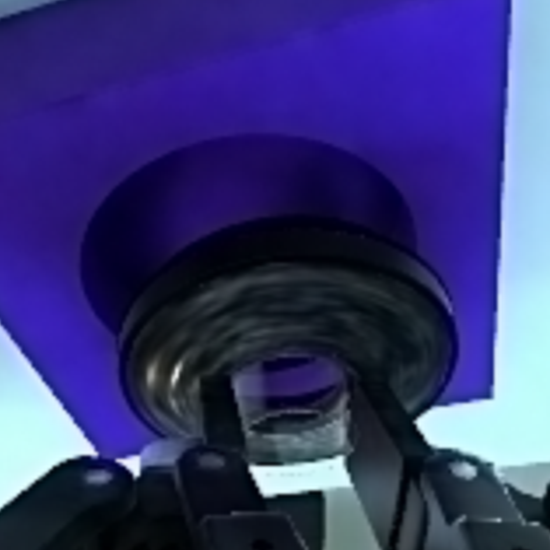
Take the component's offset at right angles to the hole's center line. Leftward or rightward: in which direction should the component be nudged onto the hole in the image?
Leftward
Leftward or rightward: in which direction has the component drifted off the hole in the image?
Rightward
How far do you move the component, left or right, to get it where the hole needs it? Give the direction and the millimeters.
6.9 mm left
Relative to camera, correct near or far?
Near
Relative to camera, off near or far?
Far
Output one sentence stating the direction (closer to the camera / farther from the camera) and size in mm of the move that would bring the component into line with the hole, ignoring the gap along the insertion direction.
Move it 5.5 mm closer to the camera.
